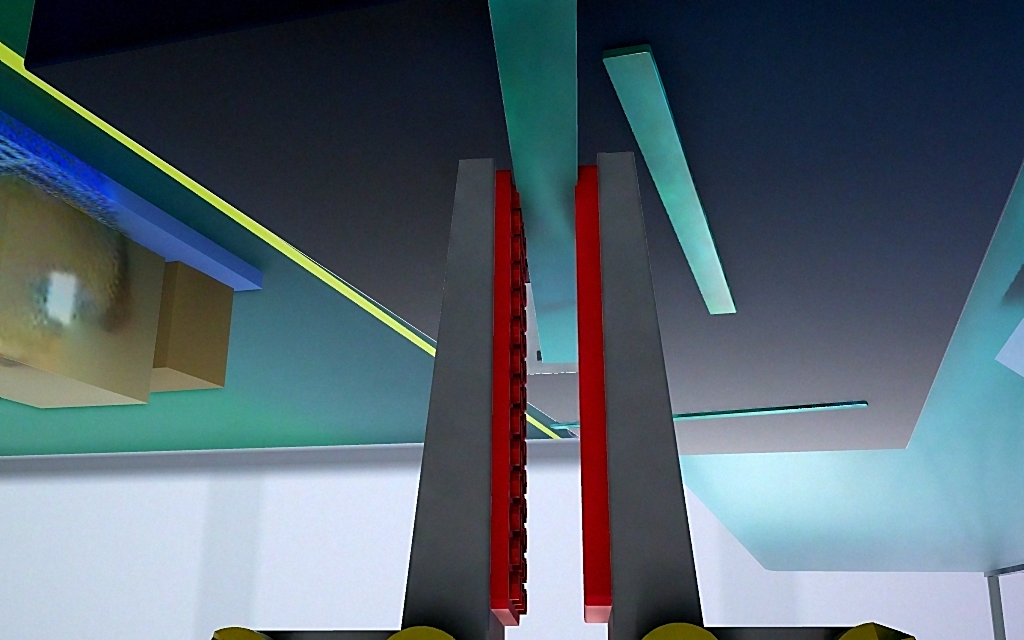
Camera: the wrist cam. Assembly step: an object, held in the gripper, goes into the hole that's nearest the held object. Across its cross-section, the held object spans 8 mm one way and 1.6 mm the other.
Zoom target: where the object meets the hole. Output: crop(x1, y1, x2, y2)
crop(500, 290, 650, 440)
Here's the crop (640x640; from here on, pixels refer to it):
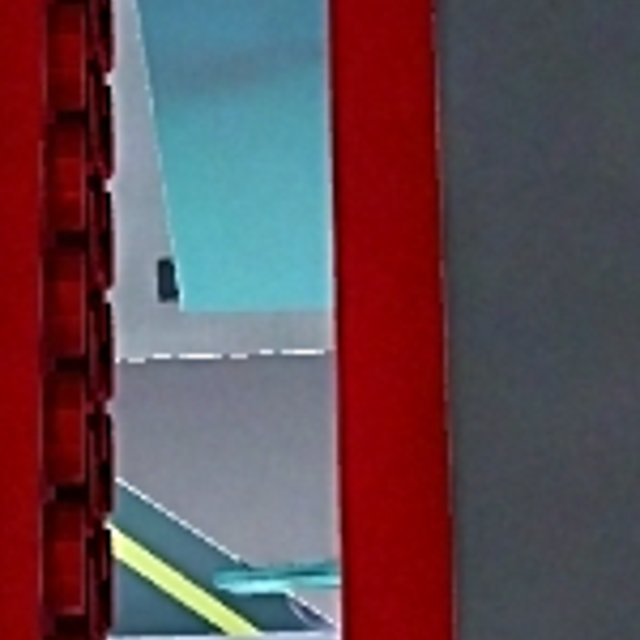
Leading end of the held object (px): [258, 296]
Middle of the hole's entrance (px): [234, 277]
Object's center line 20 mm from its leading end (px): [250, 193]
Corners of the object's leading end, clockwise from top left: [180, 283], [334, 279], [335, 308], [181, 313]
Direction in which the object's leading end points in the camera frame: [0.07, 0.28, 0.96]
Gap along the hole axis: 12.7 mm
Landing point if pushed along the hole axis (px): [315, 276]
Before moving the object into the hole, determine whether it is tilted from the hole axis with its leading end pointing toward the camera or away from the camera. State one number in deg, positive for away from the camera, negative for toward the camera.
+19
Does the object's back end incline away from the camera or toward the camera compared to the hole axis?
Toward
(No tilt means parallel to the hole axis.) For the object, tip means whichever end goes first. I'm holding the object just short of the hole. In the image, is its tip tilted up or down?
Down
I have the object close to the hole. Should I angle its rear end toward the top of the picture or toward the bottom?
Bottom
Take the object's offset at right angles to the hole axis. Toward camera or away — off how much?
4.4 mm toward the camera.
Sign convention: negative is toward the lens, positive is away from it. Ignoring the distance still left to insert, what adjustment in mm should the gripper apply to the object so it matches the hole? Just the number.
4.4
